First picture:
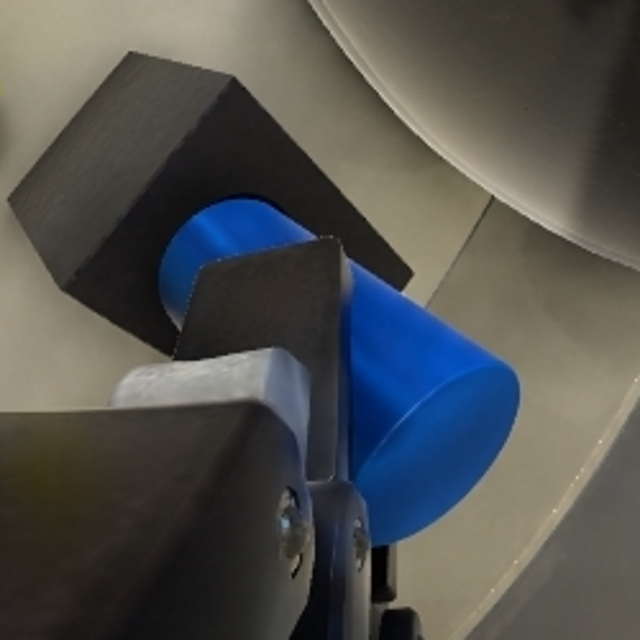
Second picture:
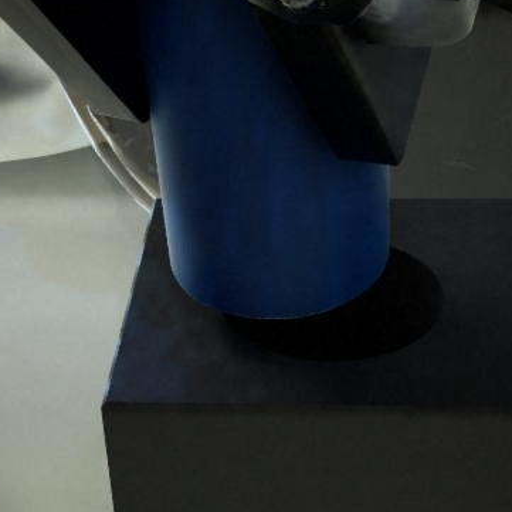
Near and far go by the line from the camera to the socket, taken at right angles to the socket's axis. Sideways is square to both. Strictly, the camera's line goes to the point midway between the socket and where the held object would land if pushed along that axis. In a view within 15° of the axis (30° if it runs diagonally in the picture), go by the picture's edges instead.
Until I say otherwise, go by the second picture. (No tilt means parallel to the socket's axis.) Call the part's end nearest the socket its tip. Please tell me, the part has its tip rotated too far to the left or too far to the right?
Too far to the right.
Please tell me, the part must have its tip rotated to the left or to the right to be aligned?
To the left.
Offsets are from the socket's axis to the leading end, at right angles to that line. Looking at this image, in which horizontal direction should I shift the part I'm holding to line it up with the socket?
To the right.
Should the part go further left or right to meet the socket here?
right
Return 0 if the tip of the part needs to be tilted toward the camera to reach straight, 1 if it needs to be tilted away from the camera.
0
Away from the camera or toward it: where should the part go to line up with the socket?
Away from it
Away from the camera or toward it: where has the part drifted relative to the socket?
Toward it
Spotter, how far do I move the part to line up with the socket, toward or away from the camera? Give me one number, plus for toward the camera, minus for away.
-1.7 mm
